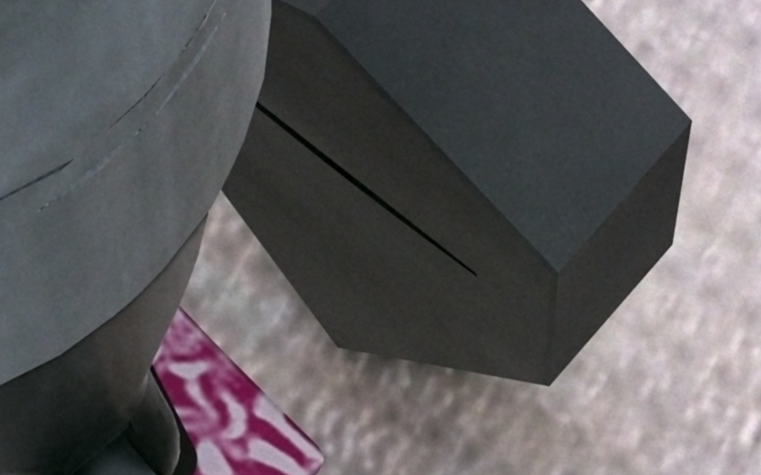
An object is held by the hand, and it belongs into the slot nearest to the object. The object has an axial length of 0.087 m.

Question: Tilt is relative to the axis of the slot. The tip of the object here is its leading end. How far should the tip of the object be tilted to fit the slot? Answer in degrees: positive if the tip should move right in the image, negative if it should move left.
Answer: -10°
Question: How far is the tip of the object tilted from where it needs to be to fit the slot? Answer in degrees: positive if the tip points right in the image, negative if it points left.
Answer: +10°
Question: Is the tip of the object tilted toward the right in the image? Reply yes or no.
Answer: yes
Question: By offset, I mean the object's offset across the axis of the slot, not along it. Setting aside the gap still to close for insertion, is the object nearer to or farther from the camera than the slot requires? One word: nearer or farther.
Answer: nearer
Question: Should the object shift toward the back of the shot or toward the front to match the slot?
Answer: Toward the back
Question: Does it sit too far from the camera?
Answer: No.
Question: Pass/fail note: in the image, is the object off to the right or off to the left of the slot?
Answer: Off to the right
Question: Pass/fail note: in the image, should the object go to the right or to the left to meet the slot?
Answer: To the left
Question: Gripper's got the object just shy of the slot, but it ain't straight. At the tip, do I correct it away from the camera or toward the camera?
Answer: Toward
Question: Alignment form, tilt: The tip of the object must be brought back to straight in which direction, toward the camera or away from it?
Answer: The tip must be brought back 12° toward the camera.
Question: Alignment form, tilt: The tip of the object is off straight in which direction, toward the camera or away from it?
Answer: The tip is off straight by 12° away from the camera.
